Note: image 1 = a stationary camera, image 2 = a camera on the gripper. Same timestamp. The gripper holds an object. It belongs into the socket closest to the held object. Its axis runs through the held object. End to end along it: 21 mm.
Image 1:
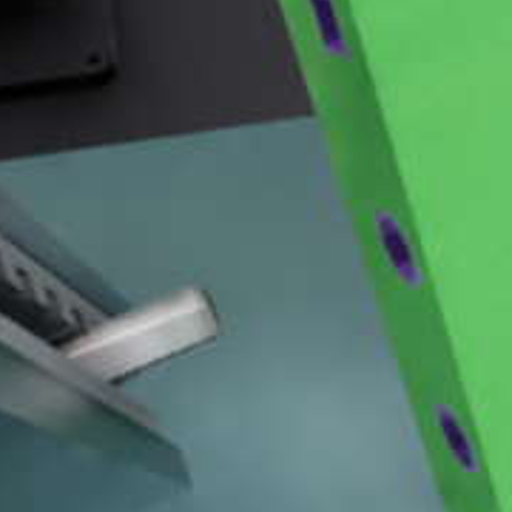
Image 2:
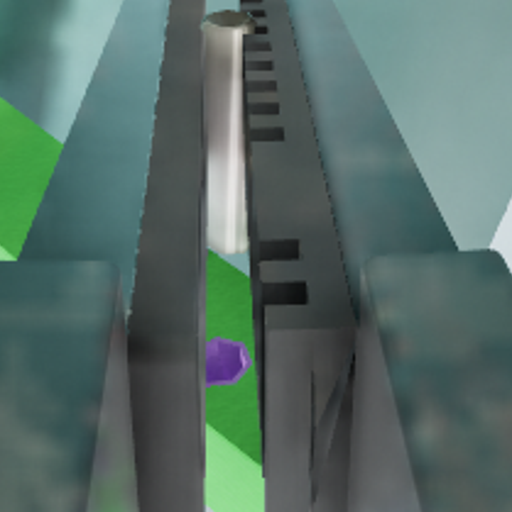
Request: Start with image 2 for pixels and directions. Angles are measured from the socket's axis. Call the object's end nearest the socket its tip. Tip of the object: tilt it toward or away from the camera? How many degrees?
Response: Away, 9°
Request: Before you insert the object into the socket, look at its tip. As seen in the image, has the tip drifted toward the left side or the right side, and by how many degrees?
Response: The left side, 7 degrees
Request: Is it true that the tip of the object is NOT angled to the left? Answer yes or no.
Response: no
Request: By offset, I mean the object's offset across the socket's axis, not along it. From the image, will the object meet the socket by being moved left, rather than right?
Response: Yes
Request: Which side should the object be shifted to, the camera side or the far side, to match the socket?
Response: The camera side, 2.0 mm.
